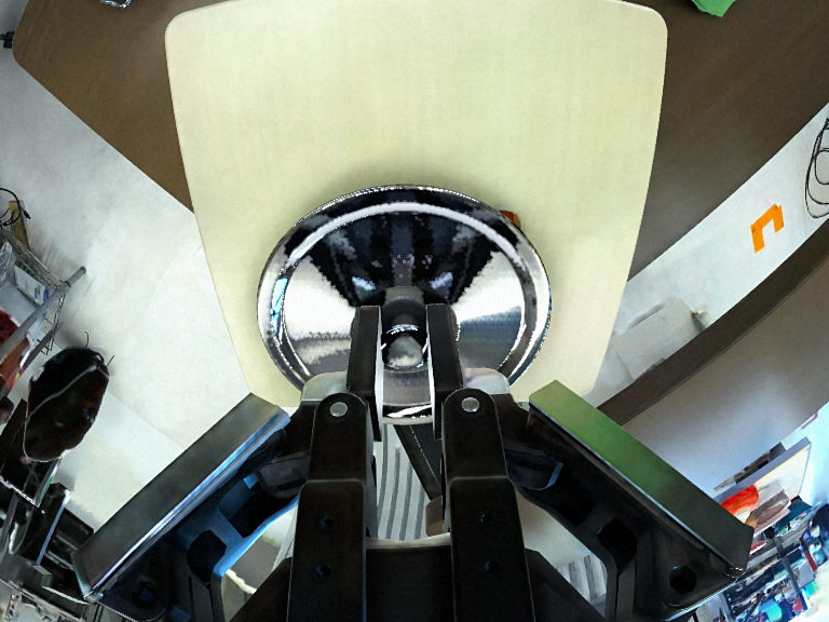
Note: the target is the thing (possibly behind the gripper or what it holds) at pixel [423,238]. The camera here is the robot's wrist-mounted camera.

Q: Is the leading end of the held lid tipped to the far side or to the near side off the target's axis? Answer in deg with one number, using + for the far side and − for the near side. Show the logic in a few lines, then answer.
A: If it were straight, the held lid would be seen about 36° from end-on
It's seen about 37° from end-on
Its back end leans 37 - 36 = 1° to the far side, so its leading end points to the near side
So: -1

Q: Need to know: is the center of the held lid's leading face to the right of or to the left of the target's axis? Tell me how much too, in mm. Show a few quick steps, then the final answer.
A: Leading end at [395, 319], target at [423, 238]
Gap along the axis ≈ 4.4 mm
Pushed straight on, it lands at [396, 311]
Its miss has a component of 28.9 px left
Scale that way ≈ 3.11 px/mm
Offset = 28.9 / 3.11 = 9.3 mm
So: left, 9.3 mm

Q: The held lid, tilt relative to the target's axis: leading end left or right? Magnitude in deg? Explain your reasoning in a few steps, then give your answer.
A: Leading end at [395, 319]
10 mm back along its center line: [396, 339]
If it were straight, that would be at [395, 338]
The difference has a component of 0.5 px right
At about 3.21 px/mm, that's 0.5 / 3.21 = 0.2 mm
Its back end leans asin(0.2 / 10) = 1° that way, so its leading end points left
So: left, 1 deg

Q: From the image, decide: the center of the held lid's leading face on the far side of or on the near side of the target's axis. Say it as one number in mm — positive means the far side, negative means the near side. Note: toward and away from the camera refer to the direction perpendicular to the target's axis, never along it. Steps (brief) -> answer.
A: Leading end at [395, 319], target at [423, 238]
Gap along the axis ≈ 4.4 mm
Pushed straight on, it lands at [396, 311]
Its miss has a component of 72.8 px to the far side
Scale that way ≈ 2.69 px/mm
Offset = 72.8 / 2.69 = 27.1 mm
So: 27.1
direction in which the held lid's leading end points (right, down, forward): [-0.04, -0.59, 0.81]
